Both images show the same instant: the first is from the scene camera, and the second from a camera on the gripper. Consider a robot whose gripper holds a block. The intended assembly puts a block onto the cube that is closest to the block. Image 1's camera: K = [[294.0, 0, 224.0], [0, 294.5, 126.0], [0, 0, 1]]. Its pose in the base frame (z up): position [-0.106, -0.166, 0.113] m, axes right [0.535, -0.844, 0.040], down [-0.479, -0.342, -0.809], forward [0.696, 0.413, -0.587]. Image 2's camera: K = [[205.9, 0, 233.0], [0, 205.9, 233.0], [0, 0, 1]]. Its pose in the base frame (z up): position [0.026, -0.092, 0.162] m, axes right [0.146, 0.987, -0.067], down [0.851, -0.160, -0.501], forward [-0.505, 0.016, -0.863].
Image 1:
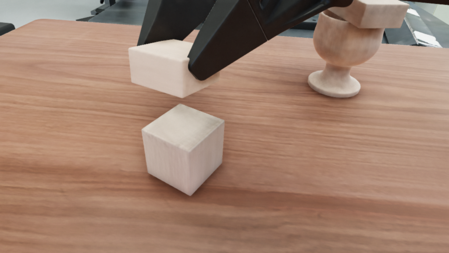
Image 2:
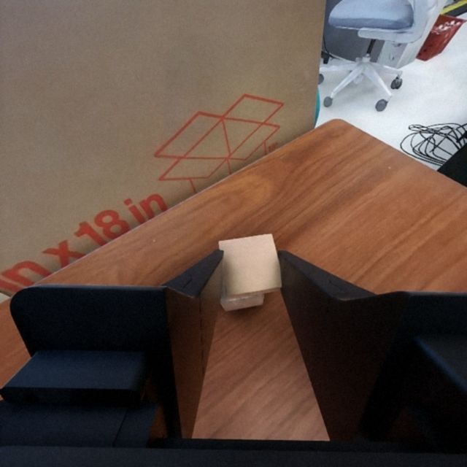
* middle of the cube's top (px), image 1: (184, 124)
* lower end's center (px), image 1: (176, 82)
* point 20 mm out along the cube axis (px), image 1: (182, 87)
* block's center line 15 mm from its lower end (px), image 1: (176, 49)
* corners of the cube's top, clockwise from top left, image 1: (140, 128), (180, 102), (225, 119), (189, 151)
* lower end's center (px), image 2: (248, 269)
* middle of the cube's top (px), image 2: (238, 277)
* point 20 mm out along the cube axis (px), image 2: (237, 265)
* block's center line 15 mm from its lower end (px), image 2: (250, 263)
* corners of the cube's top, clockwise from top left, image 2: (214, 260), (255, 253), (265, 295), (219, 303)
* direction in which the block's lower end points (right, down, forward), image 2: [-0.01, 0.39, 0.92]
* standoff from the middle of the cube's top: 19 mm
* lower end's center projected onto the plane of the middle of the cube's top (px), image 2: (248, 280)
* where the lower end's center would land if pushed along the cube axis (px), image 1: (178, 117)

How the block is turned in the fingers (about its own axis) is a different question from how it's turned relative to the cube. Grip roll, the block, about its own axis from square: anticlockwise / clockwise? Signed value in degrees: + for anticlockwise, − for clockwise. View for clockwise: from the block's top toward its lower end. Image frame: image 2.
10

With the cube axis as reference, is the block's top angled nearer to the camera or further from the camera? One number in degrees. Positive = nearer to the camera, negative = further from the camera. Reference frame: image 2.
7

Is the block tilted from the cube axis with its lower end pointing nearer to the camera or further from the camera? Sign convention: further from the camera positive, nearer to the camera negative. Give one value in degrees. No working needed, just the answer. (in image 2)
7

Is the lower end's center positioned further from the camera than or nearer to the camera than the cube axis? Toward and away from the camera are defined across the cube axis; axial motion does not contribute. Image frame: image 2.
nearer

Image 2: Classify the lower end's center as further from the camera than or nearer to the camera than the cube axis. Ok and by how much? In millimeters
nearer, 3 mm

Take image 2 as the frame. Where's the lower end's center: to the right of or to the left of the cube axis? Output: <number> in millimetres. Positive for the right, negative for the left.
6

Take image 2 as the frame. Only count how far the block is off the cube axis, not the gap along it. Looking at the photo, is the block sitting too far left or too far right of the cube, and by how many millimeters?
Too far right, 6 mm

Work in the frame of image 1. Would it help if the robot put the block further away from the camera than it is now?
No
